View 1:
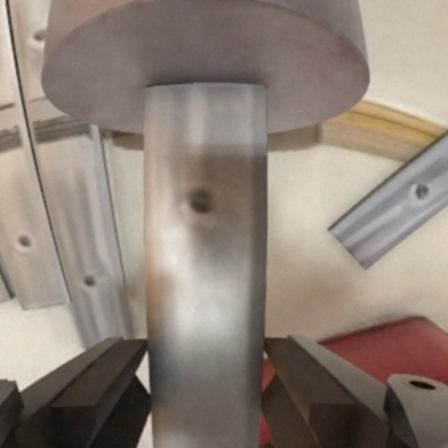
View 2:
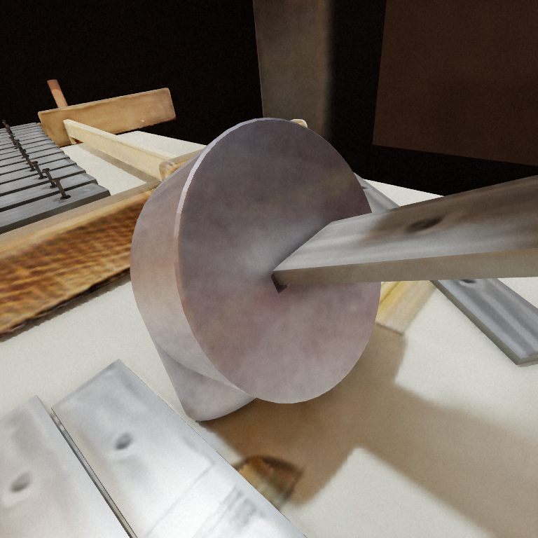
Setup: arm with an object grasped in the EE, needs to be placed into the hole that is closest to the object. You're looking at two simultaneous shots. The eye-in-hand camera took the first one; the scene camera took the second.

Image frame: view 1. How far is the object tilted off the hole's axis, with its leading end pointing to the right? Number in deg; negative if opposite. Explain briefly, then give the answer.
Leading end at (205, 87)
50 mm back along its center line: (205, 245)
If it were straight, that would be at (207, 245)
The difference has a component of 1.7 px to the left
At about 3.71 px/mm, that's 1.7 / 3.71 = 0.5 mm
Its tail end leans asin(0.5 / 50) = 1° that way, so its leading end points to the right
Answer: 1
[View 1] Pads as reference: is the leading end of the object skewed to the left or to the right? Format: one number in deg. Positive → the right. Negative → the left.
1
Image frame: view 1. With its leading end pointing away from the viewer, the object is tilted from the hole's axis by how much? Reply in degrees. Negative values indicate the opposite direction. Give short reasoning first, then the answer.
If it were straight, the object would be seen about 61° from end-on
It's seen about 61° from end-on
Its tail end leans 61 - 61 = 0°
Answer: 0
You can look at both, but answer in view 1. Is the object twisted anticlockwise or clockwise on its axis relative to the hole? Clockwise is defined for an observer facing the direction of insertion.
anticlockwise
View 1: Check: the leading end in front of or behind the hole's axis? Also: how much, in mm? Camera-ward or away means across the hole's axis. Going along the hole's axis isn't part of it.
2.7 mm in front
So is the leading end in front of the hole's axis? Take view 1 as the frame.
yes
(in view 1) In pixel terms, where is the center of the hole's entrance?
(205, 87)
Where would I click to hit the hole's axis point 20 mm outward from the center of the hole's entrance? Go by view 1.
(206, 144)
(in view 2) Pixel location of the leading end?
(307, 250)
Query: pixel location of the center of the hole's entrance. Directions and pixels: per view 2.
(308, 257)
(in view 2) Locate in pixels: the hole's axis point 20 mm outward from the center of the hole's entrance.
(361, 250)
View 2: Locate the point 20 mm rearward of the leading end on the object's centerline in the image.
(361, 241)
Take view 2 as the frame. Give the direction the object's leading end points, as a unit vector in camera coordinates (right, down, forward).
[-0.63, 0.06, 0.77]
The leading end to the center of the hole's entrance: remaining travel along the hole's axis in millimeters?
1.4 mm
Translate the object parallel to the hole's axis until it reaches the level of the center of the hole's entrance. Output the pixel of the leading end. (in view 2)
(304, 250)
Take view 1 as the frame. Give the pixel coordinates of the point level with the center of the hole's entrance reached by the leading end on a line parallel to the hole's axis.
(205, 83)
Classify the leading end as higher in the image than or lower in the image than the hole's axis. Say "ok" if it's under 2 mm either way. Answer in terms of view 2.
higher
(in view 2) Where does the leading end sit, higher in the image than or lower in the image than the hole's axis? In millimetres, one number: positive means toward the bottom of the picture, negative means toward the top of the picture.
-2.5
